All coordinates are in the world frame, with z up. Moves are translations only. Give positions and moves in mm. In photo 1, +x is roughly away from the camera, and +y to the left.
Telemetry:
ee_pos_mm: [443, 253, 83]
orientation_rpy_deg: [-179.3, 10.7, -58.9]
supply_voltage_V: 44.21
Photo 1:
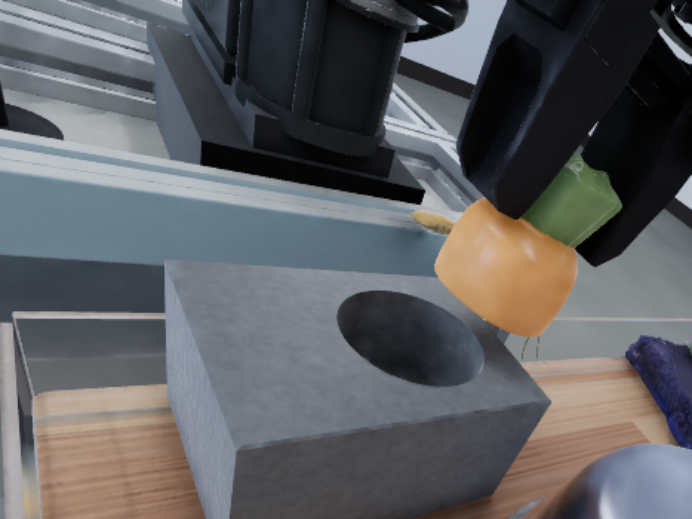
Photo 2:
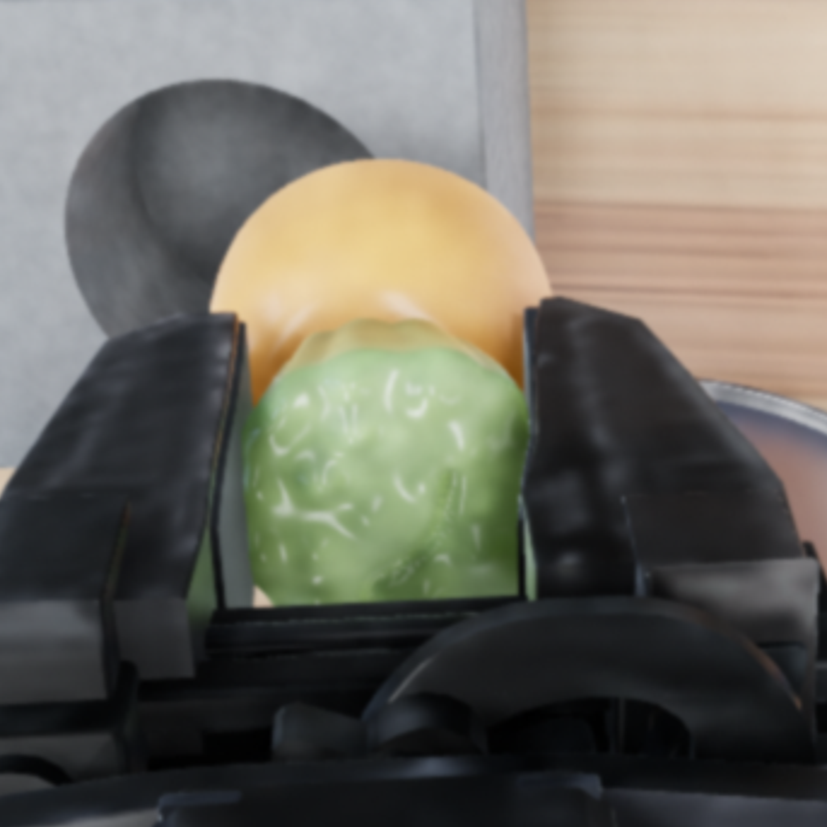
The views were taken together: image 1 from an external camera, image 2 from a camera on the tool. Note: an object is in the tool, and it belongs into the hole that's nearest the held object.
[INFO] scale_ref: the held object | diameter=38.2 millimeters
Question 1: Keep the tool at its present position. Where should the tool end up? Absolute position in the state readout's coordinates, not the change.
[443, 253, 83]
